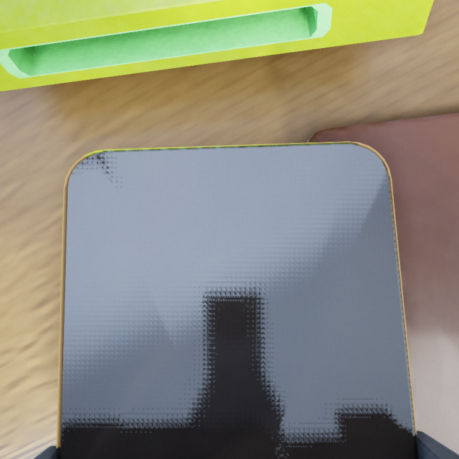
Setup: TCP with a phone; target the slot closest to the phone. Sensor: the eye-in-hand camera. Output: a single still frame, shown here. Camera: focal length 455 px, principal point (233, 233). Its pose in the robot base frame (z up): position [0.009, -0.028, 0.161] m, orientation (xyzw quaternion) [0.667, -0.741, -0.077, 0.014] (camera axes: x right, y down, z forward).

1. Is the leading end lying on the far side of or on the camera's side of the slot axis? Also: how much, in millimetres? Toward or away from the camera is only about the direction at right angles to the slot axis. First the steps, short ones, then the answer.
Leading end at (226, 149), slot at (161, 43)
Gap along the axis ≈ 26.1 mm
Pushed straight in, it lands at (221, 63)
Its miss has a component of 19.1 px away from the camera
Scale that way ≈ 3.01 px/mm
Offset = 19.1 / 3.01 = 6.3 mm
Answer: Far side, 6.3 mm

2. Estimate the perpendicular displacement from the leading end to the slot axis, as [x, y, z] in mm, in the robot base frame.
[4.5, 13.4, 7.9]

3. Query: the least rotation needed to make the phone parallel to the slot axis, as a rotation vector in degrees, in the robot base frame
[1, 12, 2]

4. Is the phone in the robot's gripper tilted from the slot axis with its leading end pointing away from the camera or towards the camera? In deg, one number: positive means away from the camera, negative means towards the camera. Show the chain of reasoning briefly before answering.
If it were straight, the phone would be seen about 57° from end-on
It's seen about 70° from end-on
Its tail end leans 70 - 57 = 13° away from the camera, so its leading end points towards the camera
Answer: -13

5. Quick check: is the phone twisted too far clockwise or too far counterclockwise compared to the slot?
clockwise

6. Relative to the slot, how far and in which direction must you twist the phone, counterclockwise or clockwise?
Twist it 7° counterclockwise.

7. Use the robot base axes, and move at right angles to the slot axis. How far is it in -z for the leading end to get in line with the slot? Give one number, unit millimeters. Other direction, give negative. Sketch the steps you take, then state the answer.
Move right ≈ -14.9 mm, along [-0.09, -0.98, -0.16]
Move away from the camera ≈ -6.4 mm, along [-0.48, 0.19, -0.85]
z: -14.9 × -0.16 + -6.4 × -0.85 = 7.8 mm
Answer: -7.8

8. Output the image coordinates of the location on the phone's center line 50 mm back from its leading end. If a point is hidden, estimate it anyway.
(234, 370)

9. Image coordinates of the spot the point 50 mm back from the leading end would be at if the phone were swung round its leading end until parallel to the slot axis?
(239, 370)

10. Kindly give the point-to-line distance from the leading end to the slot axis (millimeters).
16.2 mm
